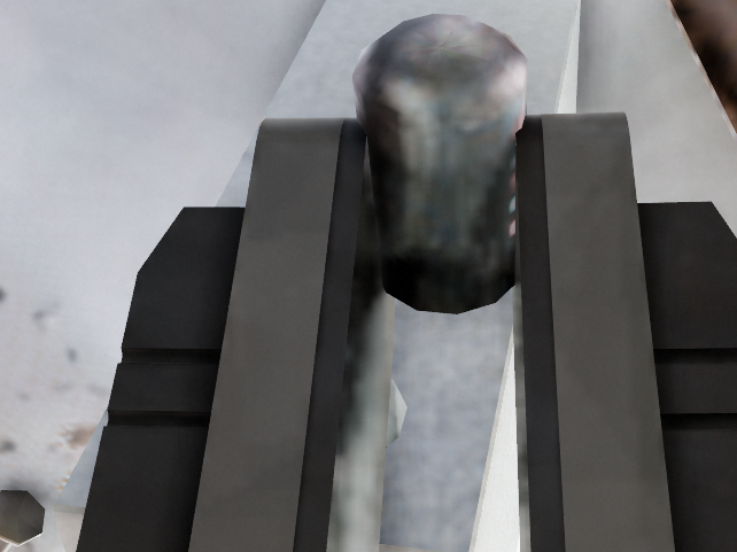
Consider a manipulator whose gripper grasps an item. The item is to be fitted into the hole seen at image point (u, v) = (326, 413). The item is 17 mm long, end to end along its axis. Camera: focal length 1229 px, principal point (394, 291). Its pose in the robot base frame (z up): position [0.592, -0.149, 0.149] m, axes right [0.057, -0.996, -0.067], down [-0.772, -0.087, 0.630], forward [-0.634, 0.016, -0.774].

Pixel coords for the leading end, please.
(449, 258)
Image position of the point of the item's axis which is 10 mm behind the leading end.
(443, 144)
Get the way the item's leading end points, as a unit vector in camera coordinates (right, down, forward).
[0.07, 0.69, 0.72]
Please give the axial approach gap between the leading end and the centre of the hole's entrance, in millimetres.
17
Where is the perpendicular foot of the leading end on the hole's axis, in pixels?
(304, 240)
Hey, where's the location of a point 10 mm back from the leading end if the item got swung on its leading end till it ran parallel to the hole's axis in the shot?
(444, 132)
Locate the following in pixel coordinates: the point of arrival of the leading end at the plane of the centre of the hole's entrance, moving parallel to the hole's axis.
(455, 435)
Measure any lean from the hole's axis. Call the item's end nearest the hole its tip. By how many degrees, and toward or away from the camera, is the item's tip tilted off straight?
7 degrees, away from the camera.
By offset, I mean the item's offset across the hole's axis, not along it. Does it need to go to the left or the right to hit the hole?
left
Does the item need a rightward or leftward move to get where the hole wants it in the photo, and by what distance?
Leftward, 10 mm
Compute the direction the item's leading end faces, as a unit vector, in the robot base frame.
[-0.99, -0.12, -0.13]
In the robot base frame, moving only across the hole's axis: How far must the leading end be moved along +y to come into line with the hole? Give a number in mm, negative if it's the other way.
10
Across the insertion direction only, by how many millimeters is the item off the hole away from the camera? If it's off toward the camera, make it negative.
-4 mm
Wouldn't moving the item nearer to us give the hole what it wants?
No
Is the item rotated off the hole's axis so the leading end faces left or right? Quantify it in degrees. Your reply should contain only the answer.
1° right
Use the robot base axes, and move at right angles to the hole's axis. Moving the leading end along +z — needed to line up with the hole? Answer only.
no
